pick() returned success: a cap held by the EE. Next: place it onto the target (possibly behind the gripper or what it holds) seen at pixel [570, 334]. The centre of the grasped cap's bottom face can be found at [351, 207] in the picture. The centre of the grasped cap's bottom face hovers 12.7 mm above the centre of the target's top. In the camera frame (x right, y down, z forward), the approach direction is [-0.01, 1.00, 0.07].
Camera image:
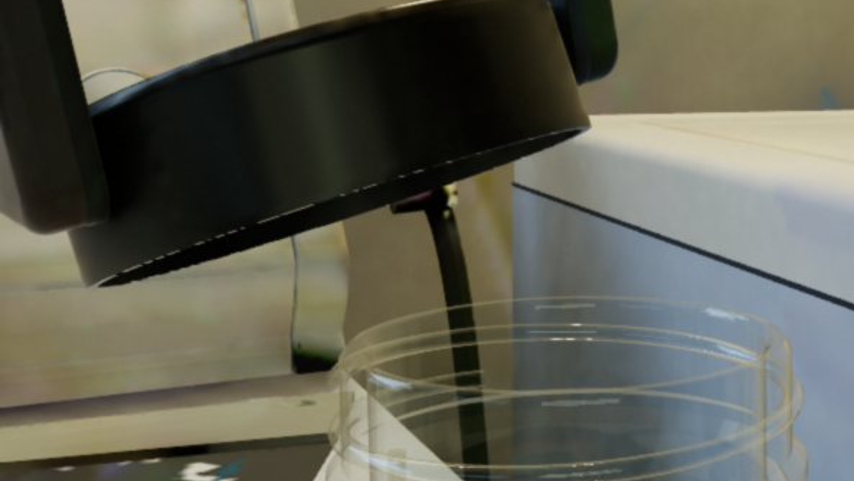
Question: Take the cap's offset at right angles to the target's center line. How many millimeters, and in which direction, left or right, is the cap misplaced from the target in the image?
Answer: 21.5 mm, left
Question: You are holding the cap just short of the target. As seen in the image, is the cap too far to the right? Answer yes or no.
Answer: No
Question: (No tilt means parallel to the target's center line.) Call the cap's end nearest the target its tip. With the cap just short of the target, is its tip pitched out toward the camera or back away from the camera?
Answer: Out toward the camera
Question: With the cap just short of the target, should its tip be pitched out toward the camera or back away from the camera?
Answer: Back away from the camera
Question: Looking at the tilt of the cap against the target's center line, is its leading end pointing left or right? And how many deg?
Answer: right, 18°
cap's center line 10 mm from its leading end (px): [320, 112]
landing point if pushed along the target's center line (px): [352, 333]
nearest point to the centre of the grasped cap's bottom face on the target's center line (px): [571, 209]
